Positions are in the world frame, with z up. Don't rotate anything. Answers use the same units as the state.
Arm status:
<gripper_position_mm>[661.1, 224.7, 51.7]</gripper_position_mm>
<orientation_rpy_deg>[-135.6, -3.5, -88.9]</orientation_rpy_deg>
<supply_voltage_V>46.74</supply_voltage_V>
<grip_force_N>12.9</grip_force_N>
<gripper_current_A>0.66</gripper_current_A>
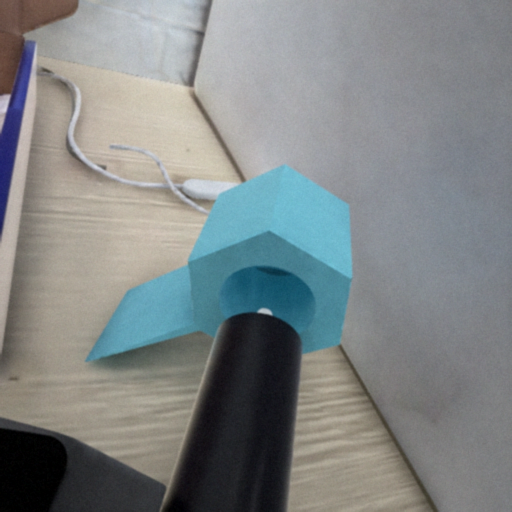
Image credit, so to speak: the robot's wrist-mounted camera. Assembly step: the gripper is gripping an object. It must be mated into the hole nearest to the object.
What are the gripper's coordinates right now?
[661.1, 224.7, 51.7]

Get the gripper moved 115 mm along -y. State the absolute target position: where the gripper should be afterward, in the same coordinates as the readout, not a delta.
[661.1, 109.7, 51.7]
